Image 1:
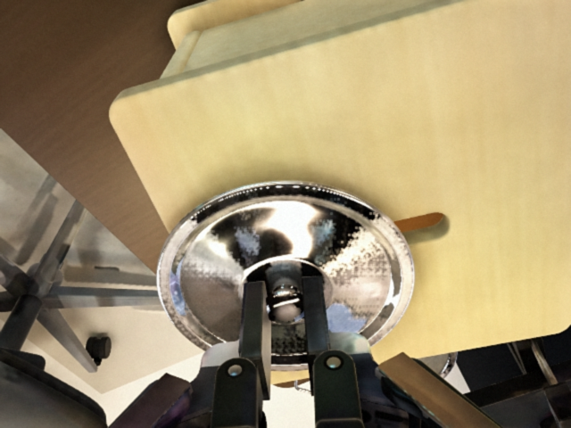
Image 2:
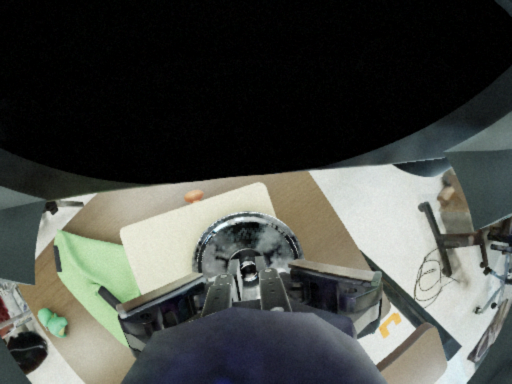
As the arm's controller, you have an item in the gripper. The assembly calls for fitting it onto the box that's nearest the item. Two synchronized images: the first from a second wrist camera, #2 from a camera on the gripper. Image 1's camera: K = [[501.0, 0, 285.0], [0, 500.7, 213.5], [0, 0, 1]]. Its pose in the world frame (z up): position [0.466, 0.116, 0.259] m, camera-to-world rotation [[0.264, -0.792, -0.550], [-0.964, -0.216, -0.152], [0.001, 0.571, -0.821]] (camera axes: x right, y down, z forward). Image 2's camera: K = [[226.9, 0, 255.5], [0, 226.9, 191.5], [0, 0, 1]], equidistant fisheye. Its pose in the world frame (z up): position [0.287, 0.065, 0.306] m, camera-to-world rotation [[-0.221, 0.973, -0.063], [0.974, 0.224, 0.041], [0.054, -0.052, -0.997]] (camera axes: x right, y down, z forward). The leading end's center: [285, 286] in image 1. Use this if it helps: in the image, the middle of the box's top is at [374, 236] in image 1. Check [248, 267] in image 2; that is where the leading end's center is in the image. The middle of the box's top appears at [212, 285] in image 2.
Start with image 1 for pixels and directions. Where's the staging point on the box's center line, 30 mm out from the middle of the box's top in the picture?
[387, 292]
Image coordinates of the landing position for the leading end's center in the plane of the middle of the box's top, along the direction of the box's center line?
[285, 273]
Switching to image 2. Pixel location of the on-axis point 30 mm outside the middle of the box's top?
[207, 298]
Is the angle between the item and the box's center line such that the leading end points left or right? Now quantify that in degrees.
right, 1°
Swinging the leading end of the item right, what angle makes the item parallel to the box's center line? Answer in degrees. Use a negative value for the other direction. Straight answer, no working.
-1
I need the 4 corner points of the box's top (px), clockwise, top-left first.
[117, 229], [264, 179], [311, 326], [175, 361]
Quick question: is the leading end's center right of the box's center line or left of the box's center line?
right
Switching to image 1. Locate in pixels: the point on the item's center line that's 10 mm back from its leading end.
[285, 305]
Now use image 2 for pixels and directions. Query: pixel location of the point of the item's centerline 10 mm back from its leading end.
[248, 270]
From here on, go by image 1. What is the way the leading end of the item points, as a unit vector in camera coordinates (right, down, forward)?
[-0.01, -0.58, 0.81]
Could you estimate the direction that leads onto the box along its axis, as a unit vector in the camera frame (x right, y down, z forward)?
[0.00, -0.57, 0.82]
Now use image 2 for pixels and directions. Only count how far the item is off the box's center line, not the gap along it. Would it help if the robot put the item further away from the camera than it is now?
Yes
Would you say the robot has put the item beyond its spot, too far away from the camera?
No
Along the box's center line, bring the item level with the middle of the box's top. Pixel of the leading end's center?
[248, 265]
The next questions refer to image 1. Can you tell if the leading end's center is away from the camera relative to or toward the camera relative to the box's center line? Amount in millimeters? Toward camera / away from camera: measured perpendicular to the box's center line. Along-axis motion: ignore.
away, 13.7 mm
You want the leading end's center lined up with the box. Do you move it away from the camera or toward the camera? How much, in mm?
toward, 13.7 mm
